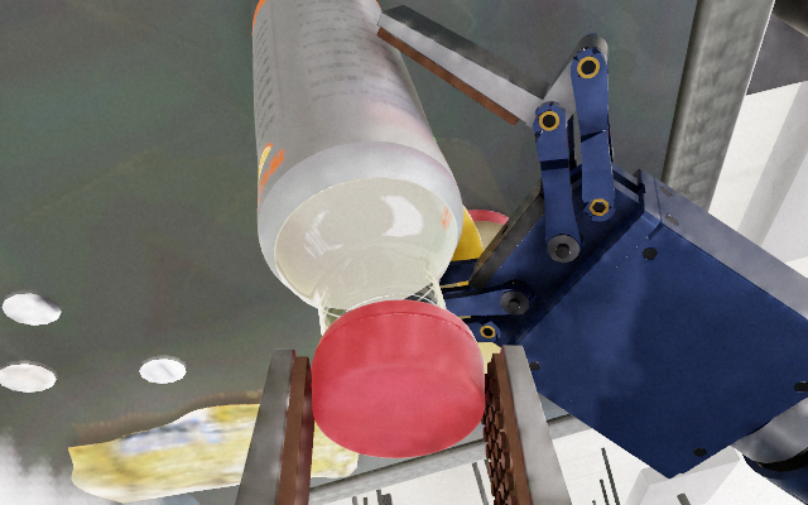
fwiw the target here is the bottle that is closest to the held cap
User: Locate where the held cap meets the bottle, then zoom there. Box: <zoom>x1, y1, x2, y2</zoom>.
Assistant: <zoom>270, 200, 550, 480</zoom>
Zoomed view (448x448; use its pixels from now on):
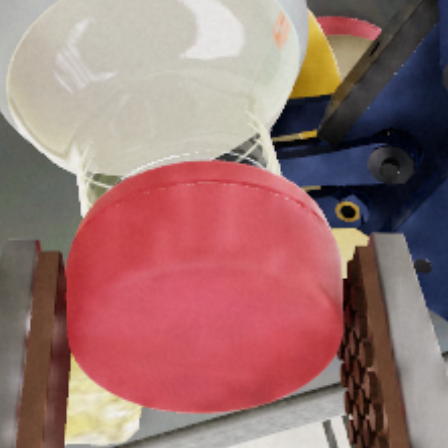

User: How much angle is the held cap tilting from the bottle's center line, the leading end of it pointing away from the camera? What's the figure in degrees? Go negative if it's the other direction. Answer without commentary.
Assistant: 6

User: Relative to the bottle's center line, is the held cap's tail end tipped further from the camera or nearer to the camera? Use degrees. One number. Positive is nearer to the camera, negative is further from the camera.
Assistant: 6

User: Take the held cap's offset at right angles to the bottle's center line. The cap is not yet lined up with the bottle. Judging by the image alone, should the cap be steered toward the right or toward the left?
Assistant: Toward the left

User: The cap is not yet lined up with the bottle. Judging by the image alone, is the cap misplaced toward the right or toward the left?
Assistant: Toward the right

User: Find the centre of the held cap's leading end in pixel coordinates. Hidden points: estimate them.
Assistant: x=202, y=242

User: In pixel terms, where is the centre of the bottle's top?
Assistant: x=186, y=213

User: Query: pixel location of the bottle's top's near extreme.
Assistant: x=172, y=153

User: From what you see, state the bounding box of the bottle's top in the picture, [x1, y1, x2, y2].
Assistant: [90, 149, 279, 269]

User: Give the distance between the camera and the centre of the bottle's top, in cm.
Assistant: 13.6 cm

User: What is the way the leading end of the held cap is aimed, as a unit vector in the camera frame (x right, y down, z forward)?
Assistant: [-0.04, -0.66, 0.75]

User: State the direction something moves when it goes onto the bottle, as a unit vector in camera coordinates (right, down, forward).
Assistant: [-0.20, -0.71, 0.68]

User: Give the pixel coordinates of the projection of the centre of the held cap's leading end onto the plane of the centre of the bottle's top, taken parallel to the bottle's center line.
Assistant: x=195, y=212
